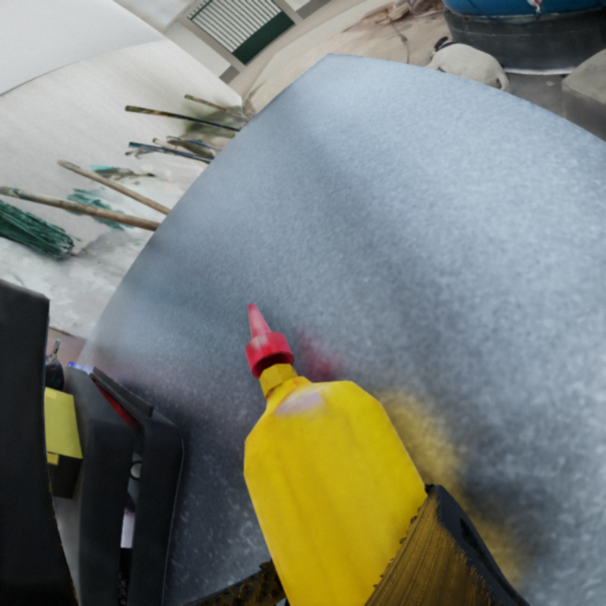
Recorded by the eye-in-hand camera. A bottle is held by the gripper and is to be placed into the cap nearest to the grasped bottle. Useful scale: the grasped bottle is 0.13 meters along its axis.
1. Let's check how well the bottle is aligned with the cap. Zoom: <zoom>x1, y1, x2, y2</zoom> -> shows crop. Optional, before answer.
<zoom>190, 310, 390, 510</zoom>
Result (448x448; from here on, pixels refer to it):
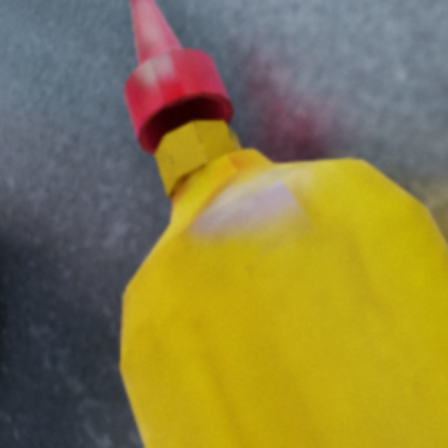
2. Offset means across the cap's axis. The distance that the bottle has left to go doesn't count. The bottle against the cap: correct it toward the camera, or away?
away
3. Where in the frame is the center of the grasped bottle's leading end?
(195, 144)
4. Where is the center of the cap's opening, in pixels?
(185, 125)
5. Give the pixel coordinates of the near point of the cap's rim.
(177, 101)
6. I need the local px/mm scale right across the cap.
5.3
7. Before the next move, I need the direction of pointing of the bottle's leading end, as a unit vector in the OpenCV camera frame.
[-0.33, -0.66, 0.68]
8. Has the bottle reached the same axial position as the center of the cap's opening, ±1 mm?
No
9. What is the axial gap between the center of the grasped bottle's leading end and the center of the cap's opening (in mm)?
5.9
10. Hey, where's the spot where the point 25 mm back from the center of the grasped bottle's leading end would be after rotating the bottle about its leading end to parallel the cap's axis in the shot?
(241, 265)
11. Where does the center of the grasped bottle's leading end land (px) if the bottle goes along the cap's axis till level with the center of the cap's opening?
(186, 119)
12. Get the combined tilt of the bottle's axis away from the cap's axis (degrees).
1.7
